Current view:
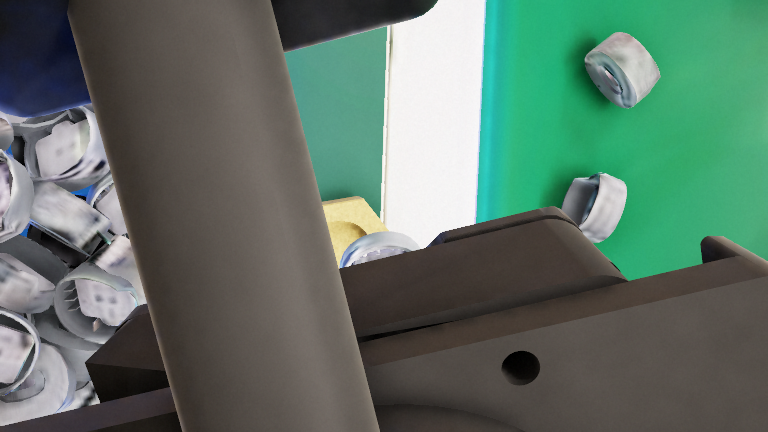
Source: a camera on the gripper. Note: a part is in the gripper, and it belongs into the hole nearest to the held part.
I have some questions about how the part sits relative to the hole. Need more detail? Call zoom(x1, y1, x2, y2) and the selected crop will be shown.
zoom(210, 130, 470, 390)
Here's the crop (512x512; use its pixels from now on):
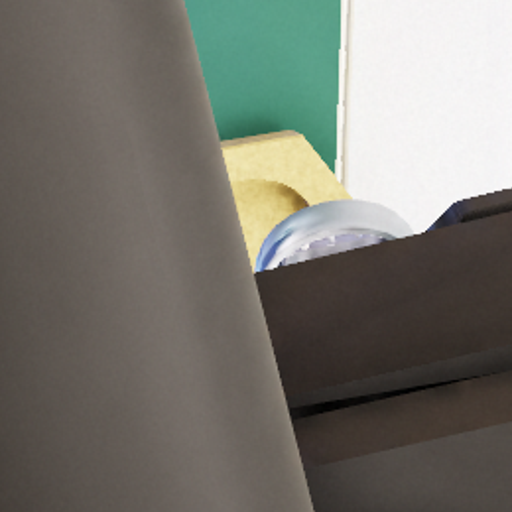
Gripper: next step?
Tilt the part's back end 7° right and 9° up in the image, pivoting on its leading end. Move the part 0.6 cm left and 0.7 cm down in the image. Then push it straight in.
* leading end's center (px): (344, 293)
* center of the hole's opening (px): (251, 266)
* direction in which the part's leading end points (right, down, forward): [-0.06, -0.26, 0.96]
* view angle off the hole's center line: 12°
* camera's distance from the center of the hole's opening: 24.0 cm
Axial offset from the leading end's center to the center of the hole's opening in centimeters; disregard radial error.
Can't tell exactly when looking along the axis: probably 5.9 to 8.4 cm. A side view would settle it.
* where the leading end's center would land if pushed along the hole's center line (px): (282, 228)
